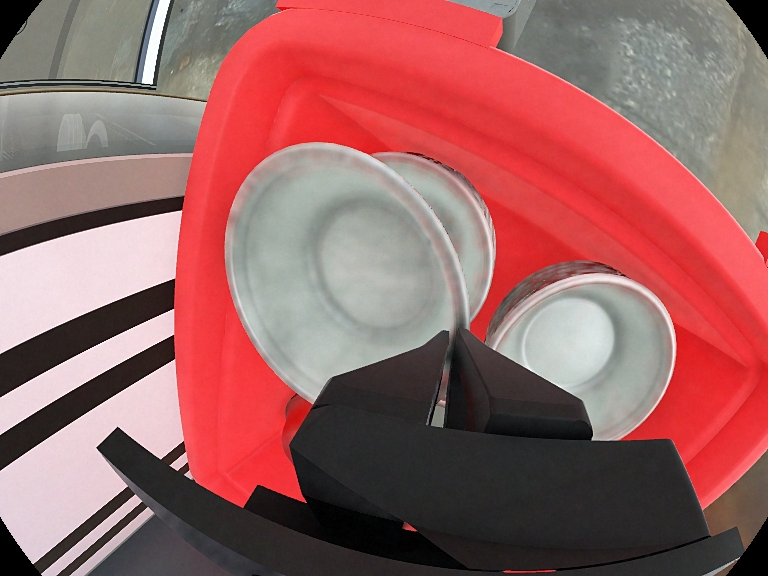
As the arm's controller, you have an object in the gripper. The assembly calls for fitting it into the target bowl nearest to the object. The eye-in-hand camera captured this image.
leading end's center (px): [371, 269]
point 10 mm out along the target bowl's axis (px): [380, 263]
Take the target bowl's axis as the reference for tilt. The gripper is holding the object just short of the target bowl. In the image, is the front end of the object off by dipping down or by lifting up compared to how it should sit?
up
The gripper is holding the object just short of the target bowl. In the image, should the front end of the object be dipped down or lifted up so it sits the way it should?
down
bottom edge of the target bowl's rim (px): [385, 346]
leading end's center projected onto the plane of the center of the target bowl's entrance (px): [386, 259]
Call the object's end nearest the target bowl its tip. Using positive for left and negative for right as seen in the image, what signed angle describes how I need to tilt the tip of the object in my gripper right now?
8°
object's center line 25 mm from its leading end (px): [348, 283]
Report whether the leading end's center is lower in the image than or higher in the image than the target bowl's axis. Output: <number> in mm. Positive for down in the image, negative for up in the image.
-0.3
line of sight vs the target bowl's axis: 24 deg
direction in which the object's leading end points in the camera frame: [0.47, -0.35, 0.81]
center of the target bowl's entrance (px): [385, 260]
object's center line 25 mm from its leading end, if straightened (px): [353, 280]
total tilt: 9 deg
